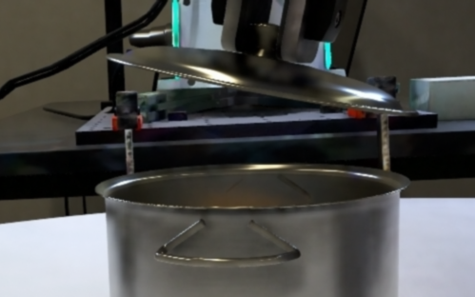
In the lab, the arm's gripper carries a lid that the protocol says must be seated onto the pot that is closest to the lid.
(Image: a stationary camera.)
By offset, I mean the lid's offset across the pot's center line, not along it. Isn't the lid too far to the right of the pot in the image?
Yes

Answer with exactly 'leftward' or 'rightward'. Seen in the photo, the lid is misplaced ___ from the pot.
rightward

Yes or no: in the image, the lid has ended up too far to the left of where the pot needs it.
No

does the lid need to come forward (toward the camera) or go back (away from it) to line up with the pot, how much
forward, 8.3 mm

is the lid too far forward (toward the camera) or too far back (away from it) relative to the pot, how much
too far back, 8.3 mm

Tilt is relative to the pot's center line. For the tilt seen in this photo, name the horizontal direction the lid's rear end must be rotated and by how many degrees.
Left, 12°

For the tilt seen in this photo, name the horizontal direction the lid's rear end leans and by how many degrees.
Right, 12°

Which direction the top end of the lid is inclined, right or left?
It is inclined to the right.
